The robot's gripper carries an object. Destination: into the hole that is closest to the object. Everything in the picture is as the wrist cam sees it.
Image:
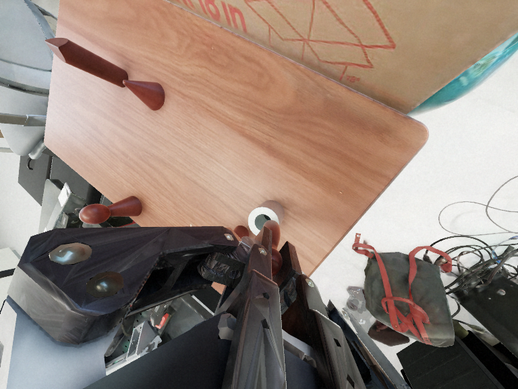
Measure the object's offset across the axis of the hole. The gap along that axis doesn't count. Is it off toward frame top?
No
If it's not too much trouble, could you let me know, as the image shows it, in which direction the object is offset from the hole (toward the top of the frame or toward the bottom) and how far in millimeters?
Toward the bottom of the frame, 3 mm
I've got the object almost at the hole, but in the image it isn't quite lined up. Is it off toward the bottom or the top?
bottom
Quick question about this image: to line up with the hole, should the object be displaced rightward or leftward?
It should be displaced leftward.
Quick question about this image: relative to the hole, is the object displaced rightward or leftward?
It's displaced rightward.
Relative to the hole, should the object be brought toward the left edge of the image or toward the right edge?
It should be brought toward the left edge.
